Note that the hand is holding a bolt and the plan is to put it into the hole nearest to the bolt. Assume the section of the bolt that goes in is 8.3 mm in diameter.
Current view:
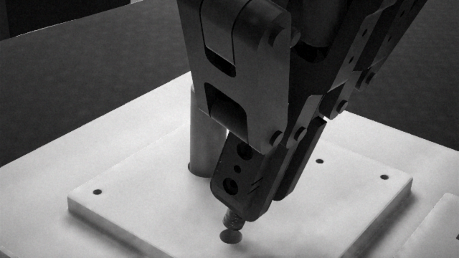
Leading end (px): x=232, y=223
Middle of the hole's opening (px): x=231, y=236
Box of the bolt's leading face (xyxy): [222, 215, 242, 231]
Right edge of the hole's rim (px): x=242, y=236
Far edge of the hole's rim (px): x=231, y=228
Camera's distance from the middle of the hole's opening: 25.7 cm
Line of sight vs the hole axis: 50 degrees
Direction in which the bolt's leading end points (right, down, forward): [-0.31, 0.77, 0.56]
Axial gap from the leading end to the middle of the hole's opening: 6.5 mm
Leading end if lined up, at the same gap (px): x=231, y=223
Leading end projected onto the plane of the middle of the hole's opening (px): x=232, y=236
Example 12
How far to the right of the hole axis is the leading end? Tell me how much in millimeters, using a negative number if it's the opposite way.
0.3
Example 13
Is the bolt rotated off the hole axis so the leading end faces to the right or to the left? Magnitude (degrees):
Left, 16 degrees
